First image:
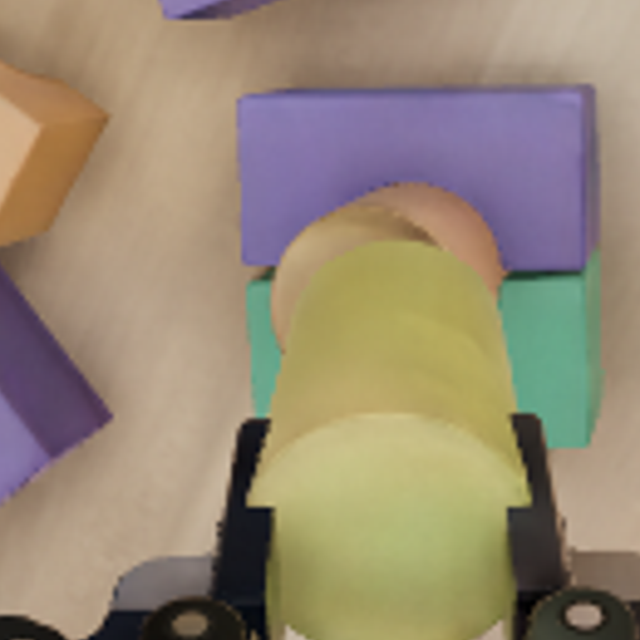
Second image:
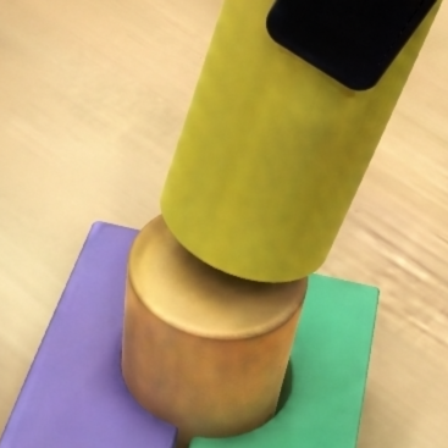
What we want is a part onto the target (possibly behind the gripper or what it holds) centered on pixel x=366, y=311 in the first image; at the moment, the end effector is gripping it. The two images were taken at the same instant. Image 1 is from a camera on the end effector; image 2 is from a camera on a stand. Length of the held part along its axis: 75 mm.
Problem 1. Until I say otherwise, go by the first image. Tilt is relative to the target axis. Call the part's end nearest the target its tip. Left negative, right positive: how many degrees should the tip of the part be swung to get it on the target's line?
12°

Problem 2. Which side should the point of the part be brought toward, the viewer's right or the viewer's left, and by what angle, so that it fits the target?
The viewer's right, 12°

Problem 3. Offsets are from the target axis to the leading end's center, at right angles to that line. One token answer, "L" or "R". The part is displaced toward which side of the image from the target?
R

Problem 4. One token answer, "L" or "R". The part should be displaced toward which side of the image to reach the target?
L

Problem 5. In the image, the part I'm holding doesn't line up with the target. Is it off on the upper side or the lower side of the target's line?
lower

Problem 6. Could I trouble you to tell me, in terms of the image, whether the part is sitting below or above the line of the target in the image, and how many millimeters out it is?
Below, 3.0 mm

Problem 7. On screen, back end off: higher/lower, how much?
Lower, 8°
